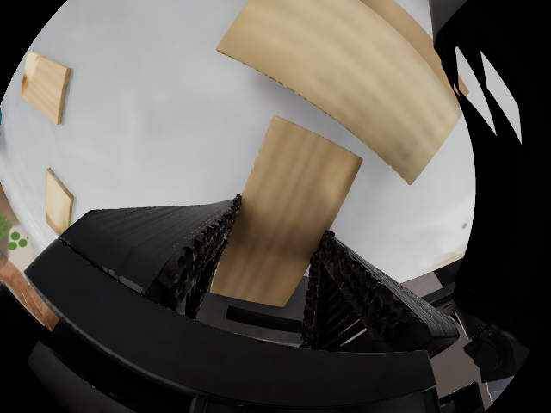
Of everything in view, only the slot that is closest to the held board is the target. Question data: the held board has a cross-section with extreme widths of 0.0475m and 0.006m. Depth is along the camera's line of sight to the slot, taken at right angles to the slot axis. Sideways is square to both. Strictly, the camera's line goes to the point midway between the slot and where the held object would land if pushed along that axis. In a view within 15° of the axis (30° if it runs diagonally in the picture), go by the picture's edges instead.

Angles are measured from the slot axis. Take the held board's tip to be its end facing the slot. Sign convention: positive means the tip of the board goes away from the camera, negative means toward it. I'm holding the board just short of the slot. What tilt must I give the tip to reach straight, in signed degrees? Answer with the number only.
12
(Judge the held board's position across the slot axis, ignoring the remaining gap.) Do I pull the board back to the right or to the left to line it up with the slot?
right
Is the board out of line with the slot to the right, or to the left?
left
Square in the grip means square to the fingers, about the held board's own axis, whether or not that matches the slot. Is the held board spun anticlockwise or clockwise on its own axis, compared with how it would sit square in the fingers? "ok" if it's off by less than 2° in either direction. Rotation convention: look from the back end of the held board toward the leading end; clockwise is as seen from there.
Anticlockwise
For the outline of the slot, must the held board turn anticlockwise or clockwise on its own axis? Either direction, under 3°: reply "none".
Clockwise
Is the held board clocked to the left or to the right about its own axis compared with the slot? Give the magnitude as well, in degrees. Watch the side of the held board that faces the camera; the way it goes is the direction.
5° right
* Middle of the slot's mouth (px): (266, 321)
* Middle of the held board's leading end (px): (248, 298)
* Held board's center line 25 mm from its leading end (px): (262, 268)
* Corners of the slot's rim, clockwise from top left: (228, 305), (301, 320), (302, 333), (225, 318)
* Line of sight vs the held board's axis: 47°
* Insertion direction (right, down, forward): [-0.38, 0.78, 0.49]
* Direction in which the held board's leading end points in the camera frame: [-0.38, 0.88, 0.28]
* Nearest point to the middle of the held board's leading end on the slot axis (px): (271, 315)
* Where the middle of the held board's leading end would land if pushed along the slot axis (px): (243, 304)
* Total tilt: 13°
